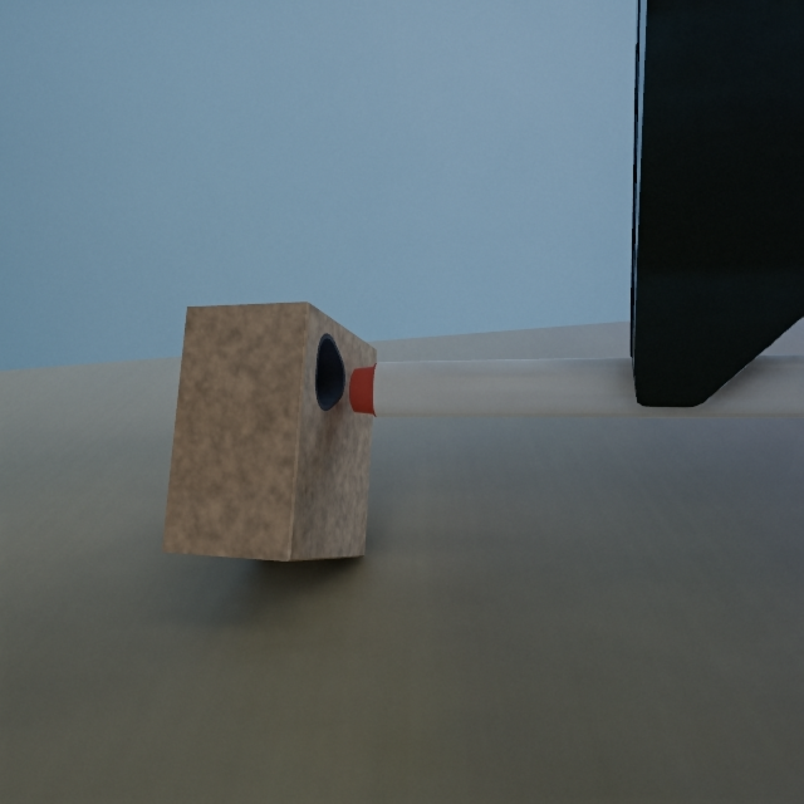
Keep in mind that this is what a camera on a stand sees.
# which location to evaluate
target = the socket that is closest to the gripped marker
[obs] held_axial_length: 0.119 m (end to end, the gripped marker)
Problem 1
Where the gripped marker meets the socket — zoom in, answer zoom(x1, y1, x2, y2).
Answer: zoom(190, 180, 530, 520)
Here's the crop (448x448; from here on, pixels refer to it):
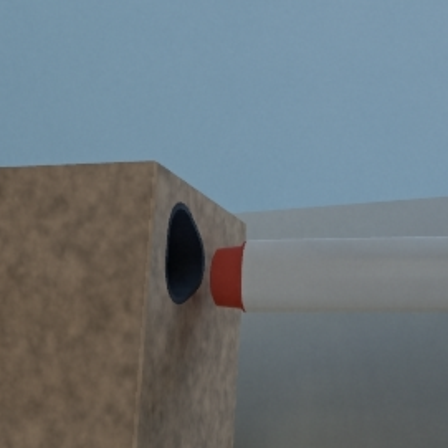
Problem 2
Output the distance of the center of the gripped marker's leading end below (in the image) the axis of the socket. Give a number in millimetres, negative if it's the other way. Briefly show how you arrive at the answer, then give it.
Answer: Leading end at [216, 278], socket at [184, 255]
Gap along the axis ≈ 3.9 mm
Pushed straight in, it lands at [195, 278]
Its miss has a component of 22.9 px down in the image
Scale that way ≈ 5.85 px/mm
Offset = 22.9 / 5.85 = 3.9 mm
Answer: +3.9
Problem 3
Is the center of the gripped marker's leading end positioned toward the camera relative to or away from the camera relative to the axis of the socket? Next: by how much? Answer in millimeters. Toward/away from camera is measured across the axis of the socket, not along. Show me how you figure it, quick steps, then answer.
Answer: Leading end at [216, 278], socket at [184, 255]
Gap along the axis ≈ 3.9 mm
Pushed straight in, it lands at [195, 278]
Its miss has a component of 11.2 px away from the camera
Scale that way ≈ 2.29 px/mm
Offset = 11.2 / 2.29 = 4.9 mm
Answer: away, 4.9 mm
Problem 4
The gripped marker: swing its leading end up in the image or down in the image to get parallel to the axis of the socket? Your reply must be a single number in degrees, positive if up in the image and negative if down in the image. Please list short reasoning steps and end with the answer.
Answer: Leading end at [216, 278]
30 mm back along its center line: [390, 276]
If it were straight, that would be at [388, 277]
The difference has a component of 0.8 px up in the image
At about 6.11 px/mm, that's 0.8 / 6.11 = 0.1 mm
Its rear end leans asin(0.1 / 30) = 0° that way
Answer: 0
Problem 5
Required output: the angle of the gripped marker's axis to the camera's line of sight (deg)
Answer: 72 degrees
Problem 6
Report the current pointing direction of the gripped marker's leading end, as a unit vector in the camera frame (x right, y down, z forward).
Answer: [-0.97, 0.00, 0.26]
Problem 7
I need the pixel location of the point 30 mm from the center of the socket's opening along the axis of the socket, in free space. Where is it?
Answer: [358, 253]
